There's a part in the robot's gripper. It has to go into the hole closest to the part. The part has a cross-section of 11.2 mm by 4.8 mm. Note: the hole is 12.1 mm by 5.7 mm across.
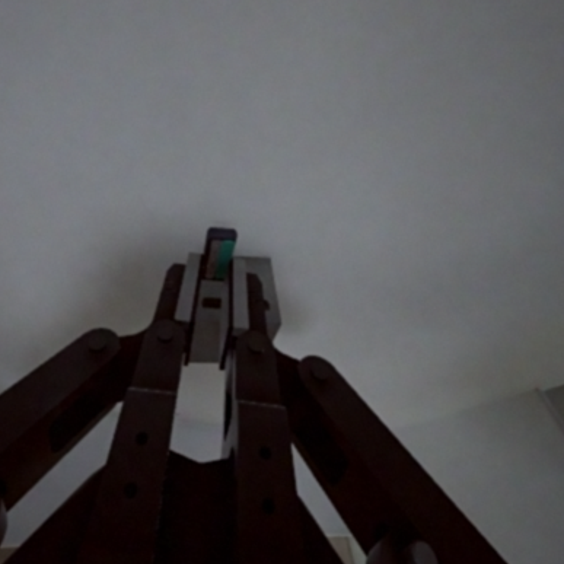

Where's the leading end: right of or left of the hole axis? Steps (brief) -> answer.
Leading end at (212, 275), hole at (213, 303)
Gap along the axis ≈ 21.2 mm
Pushed straight in, it lands at (207, 300)
Its miss has a component of 6.2 px left
Scale that way ≈ 2.04 px/mm
Offset = 6.2 / 2.04 = 3.0 mm
=> left
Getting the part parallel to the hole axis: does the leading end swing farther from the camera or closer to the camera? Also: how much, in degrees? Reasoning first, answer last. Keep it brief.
Leading end at (212, 275)
30 mm back along its center line: (219, 243)
If it were straight, that would be at (220, 231)
The difference has a component of 11.2 px closer to the camera
At about 1.96 px/mm, that's 11.2 / 1.96 = 5.7 mm
Its back end leans asin(5.7 / 30) = 11° that way, so its leading end points farther from the camera
=> closer, 11°
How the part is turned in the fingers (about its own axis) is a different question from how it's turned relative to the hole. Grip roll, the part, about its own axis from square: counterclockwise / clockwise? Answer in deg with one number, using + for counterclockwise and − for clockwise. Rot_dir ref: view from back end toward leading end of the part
4
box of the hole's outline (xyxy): [201, 297, 226, 308]
